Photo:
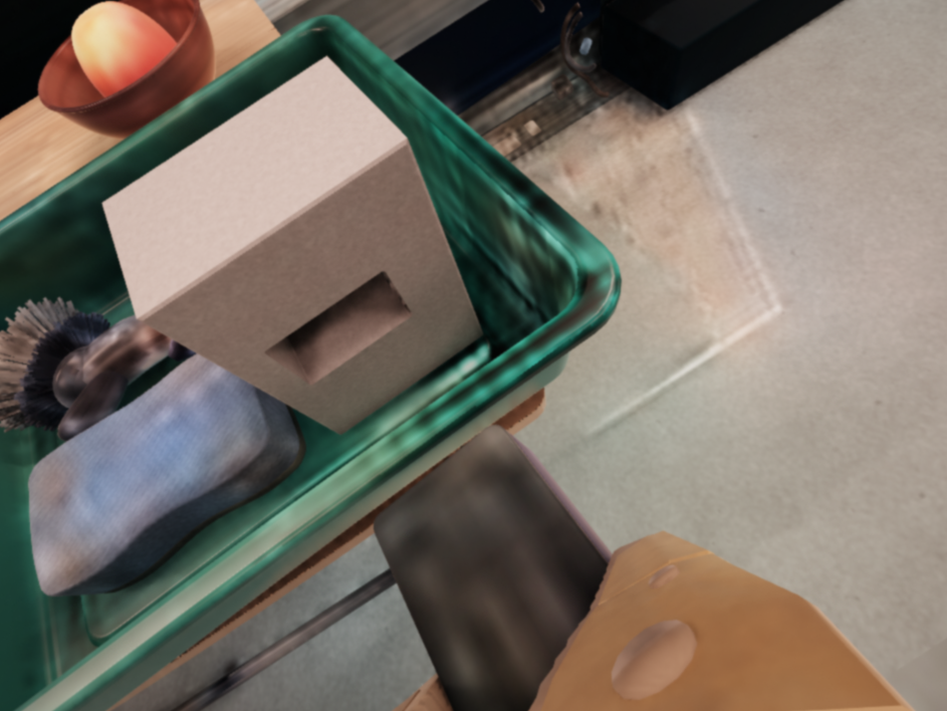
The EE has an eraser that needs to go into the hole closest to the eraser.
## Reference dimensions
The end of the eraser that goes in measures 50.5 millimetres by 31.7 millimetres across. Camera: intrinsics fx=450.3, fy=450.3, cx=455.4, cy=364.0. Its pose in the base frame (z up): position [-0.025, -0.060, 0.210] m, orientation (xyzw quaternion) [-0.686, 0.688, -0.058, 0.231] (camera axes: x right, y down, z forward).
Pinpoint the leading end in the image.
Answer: (453, 479)
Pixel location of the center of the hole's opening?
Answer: (344, 332)
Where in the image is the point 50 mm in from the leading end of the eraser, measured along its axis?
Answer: (544, 633)
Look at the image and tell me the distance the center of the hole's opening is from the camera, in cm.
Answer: 17.8 cm
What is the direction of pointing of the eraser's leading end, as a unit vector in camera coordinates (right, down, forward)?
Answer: [-0.48, -0.67, 0.57]
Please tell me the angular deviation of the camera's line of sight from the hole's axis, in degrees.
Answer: 52°
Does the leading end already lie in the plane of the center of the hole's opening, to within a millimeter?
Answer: no
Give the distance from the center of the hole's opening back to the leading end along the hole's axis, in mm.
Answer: 69 mm
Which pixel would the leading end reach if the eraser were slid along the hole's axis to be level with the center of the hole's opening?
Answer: (361, 333)
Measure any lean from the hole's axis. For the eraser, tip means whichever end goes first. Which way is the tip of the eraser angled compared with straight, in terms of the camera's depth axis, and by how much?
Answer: Away from the camera, 7°
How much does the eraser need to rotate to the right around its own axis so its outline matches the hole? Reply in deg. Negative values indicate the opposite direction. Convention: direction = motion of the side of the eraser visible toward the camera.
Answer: +9
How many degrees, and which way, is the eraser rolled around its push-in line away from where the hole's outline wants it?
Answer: 9° counterclockwise.
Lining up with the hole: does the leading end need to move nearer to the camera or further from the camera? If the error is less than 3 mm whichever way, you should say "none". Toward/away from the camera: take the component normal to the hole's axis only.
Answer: nearer
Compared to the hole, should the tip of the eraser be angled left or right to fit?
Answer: Left.
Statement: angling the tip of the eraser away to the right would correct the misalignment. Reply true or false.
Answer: false
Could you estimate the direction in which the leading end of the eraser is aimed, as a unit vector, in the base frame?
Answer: [0.81, 0.57, -0.13]
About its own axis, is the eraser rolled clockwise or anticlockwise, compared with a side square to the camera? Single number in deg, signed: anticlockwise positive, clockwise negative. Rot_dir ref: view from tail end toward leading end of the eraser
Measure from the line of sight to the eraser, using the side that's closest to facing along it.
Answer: +16
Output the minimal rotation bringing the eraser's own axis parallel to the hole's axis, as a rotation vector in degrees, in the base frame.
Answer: [4, -6, 1]
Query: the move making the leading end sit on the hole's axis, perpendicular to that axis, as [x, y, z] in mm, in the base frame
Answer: [-2.5, 3.4, 6.9]
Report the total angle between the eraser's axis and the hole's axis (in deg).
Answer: 7°
